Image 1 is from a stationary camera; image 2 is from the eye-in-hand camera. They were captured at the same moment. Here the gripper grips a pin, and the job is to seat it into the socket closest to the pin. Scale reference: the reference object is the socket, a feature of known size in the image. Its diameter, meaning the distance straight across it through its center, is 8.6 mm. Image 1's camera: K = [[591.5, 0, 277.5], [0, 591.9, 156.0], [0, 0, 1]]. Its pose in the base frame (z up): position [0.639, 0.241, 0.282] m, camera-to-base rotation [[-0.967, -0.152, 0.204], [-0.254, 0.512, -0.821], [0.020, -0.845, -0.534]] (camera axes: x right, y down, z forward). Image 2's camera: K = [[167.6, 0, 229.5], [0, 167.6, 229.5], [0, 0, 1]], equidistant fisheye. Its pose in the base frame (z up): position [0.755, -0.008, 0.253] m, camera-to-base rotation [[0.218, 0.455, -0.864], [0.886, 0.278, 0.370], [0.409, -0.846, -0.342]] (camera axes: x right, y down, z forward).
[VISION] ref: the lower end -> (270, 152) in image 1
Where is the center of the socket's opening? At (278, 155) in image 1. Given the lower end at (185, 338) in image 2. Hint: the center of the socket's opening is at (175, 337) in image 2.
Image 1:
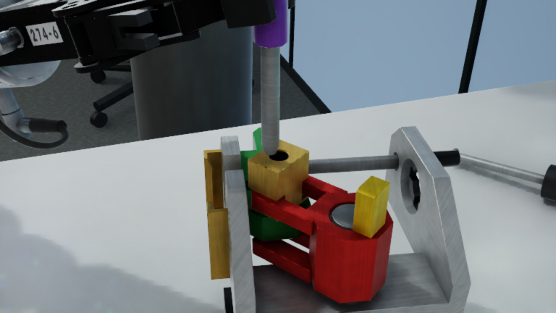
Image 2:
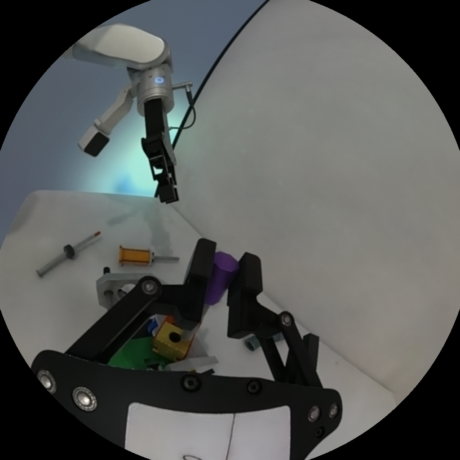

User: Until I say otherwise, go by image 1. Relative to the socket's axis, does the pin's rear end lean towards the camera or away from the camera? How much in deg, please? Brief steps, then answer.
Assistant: If it were straight, the pin would be seen about 58° from end-on
It's seen about 59° from end-on
Its rear end leans 59 - 58 = 1° away from the camera, so its lower end points towards the camera
Answer: 1 degree away

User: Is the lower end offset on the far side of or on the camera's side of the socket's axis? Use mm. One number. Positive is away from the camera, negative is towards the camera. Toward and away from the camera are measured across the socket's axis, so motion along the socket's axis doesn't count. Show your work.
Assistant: Image 1: lower end at (270, 152), socket at (278, 155)
Image 2: lower end at (185, 338), socket at (175, 337)
Let g be the gap along the axis, d the offset away from image 1's camera, and s the offset to the right in image 1
s ≈ -3.9 mm
In image 1 it looks 1.0 mm out along the axis: 0.85 g + 0.53 d = 1.0
In image 2 it looks 2.4 mm out along the axis: 0.48 g - 0.51 d + 0.71 s = 2.4
Solving: g = 4.7 mm, d = -5.7 mm
Answer: -5.7
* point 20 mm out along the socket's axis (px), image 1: (279, 117)
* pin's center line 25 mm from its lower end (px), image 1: (270, 102)
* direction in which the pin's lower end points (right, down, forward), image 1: [-0.01, 0.86, 0.52]
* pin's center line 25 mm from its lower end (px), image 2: (193, 321)
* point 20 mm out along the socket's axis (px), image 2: (180, 324)
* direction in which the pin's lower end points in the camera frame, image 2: [-0.40, 0.84, 0.36]
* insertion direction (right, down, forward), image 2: [-0.41, 0.85, 0.34]
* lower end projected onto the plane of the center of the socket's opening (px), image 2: (183, 340)
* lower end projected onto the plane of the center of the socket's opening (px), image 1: (270, 161)
